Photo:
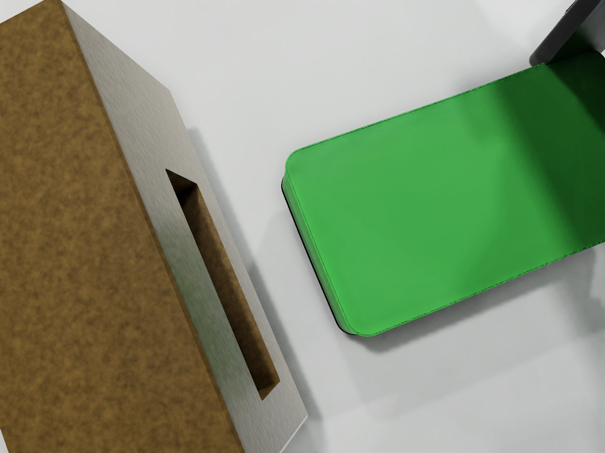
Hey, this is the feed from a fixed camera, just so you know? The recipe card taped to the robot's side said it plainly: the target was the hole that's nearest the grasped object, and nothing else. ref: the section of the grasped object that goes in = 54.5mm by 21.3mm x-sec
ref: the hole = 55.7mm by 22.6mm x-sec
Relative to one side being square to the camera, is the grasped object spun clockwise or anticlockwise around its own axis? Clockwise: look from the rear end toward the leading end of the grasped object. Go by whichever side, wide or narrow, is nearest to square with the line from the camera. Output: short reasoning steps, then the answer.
Across its leading end, its midline runs from [278, 174] to [343, 335]
Square to the camera, that would run from [279, 172] to [341, 335]
So it's rolled about 6° clockwise
Final answer: Clockwise
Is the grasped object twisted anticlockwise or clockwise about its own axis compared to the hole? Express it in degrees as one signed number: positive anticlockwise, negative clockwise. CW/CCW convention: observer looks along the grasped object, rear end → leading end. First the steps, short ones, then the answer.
Across its leading end, its midline runs from [278, 174] to [343, 335]
Matched to the hole, that would run from [278, 174] to [343, 335]
So it's rolled about 0°
Final answer: 0
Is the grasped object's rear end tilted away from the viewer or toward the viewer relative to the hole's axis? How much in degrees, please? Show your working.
If it were straight, the grasped object would be seen about 83° from end-on
It's seen about 99° from end-on
Its rear end leans 99 - 83 = 16° away from the viewer, so its leading end points toward the viewer
Final answer: Away, 16°
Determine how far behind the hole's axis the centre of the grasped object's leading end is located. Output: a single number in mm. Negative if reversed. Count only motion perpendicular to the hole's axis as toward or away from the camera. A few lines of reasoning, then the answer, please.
Leading end at [310, 253], hole at [226, 281]
Gap along the axis ≈ 17.5 mm
Pushed straight in, it lands at [255, 278]
Its miss has a component of 27.1 px away from the viewer
Scale that way ≈ 0.88 px/mm
Offset = 27.1 / 0.88 = 30.8 mm
Final answer: 30.8
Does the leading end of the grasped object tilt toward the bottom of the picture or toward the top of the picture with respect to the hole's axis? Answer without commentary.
Up
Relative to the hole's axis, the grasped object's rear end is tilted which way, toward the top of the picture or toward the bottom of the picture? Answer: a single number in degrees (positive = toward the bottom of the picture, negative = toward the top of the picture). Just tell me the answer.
4
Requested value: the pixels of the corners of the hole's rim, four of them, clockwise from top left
[164, 167], [197, 183], [282, 384], [261, 400]
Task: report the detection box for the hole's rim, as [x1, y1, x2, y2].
[164, 167, 282, 400]
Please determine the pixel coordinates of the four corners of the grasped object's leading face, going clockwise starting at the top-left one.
[281, 163], [349, 334], [337, 336], [276, 183]
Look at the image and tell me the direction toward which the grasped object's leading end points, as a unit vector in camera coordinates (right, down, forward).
[-0.92, 0.34, -0.17]
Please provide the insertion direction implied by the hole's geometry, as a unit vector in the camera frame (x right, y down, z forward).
[-0.90, 0.42, 0.11]
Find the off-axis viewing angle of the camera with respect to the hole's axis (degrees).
75°
